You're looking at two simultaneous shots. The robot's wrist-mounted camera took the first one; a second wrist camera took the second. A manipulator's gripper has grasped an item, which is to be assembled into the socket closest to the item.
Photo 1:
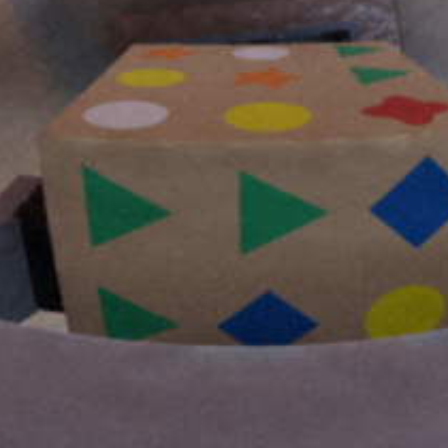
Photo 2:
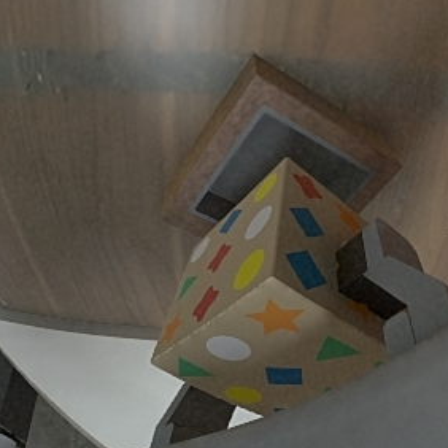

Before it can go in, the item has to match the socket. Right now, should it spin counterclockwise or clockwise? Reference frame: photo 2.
counterclockwise
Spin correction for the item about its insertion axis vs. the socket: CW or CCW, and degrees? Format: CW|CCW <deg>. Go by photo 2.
CCW 6
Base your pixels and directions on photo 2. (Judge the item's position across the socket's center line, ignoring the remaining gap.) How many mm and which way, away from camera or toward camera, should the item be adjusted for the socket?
1.1 mm toward the camera.
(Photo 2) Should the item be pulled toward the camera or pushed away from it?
pulled
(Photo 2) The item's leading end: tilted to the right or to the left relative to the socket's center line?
right
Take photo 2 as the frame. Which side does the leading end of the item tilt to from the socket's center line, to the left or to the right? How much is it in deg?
9° right
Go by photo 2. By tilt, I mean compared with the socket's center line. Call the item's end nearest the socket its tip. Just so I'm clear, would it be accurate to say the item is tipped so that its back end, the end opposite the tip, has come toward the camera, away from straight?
Yes
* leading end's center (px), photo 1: (260, 161)
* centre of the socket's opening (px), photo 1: (261, 139)
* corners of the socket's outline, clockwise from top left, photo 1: (152, 50), (349, 28), (368, 218), (174, 237)
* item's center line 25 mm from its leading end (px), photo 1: (263, 218)
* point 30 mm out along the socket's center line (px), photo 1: (258, 163)
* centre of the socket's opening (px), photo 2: (282, 193)
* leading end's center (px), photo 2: (293, 248)
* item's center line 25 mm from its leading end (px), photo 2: (289, 298)
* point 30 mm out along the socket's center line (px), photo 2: (291, 241)
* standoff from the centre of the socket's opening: 32.4 mm
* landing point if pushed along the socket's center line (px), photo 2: (283, 194)
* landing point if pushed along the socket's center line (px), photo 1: (263, 135)
